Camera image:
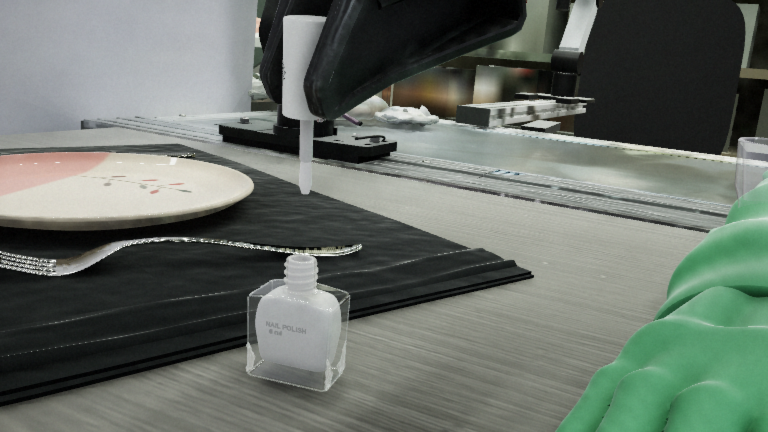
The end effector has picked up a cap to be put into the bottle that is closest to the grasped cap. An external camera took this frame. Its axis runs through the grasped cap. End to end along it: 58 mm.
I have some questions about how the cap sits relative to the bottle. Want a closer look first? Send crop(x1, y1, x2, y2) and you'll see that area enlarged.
crop(220, 100, 440, 320)
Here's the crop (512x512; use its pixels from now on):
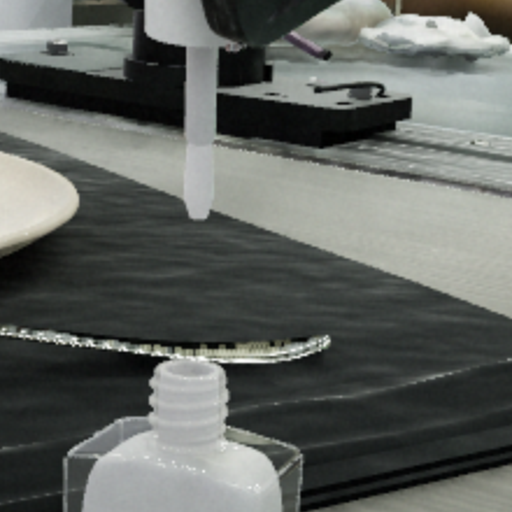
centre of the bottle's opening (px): x=190, y=368
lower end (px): x=198, y=217
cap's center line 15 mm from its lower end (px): x=200, y=117
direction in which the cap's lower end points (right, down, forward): [-0.06, 0.93, 0.36]
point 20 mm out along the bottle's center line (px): x=196, y=238
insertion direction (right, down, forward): [-0.08, 0.97, 0.24]
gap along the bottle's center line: 24 mm
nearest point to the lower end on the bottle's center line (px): x=197, y=214
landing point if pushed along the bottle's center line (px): x=190, y=372
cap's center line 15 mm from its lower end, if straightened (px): x=203, y=114
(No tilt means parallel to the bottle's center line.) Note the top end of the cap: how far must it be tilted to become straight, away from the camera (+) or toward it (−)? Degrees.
7.5°
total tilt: 7.6 degrees
